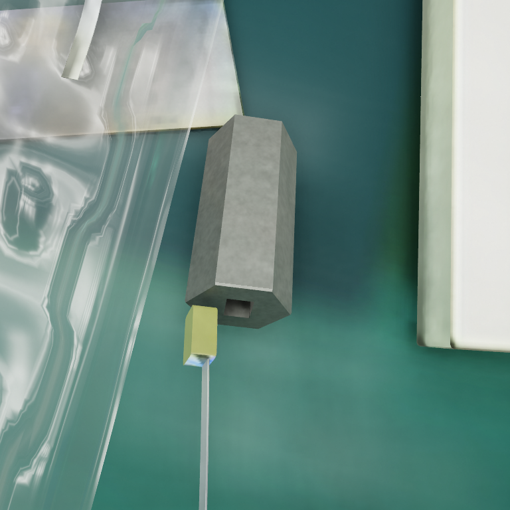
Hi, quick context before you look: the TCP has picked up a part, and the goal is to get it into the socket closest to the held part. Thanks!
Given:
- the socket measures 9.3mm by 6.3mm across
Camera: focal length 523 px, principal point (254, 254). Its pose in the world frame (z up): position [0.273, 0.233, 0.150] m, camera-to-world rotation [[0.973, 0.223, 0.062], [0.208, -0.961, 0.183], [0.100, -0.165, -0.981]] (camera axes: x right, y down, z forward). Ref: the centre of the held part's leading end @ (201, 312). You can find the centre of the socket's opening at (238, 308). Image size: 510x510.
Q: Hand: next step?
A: Tilt the part's back end 5 deg left, pivoting on its leading end. Roll it 11 deg counterclockwise, as seen from its back end. Shift the part 0.84 cm right and 0.33 cm to the far side. Then guide it straight in.
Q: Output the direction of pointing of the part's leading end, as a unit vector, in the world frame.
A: [-0.18, 0.92, -0.34]
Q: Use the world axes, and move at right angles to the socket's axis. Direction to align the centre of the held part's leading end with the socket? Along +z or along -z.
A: -z
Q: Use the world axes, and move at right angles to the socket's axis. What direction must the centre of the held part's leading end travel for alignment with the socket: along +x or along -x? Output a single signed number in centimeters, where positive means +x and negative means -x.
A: 0.85
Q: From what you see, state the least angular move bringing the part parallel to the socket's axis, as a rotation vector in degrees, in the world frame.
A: [-1, -2, -4]
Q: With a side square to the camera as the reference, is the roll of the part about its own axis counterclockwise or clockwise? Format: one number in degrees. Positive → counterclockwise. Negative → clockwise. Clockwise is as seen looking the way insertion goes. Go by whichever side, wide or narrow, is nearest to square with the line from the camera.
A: -12
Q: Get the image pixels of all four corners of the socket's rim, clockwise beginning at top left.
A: (226, 298), (254, 301), (249, 318), (223, 315)
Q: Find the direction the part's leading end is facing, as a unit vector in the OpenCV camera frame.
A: [-0.01, -0.87, 0.49]
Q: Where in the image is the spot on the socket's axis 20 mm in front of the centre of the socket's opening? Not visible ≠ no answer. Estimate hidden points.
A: (230, 393)
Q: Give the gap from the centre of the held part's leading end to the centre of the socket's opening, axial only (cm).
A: 0.33
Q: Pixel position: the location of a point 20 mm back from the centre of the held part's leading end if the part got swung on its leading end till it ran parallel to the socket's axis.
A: (189, 400)
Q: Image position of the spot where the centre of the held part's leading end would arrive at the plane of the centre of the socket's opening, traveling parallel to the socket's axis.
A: (203, 299)
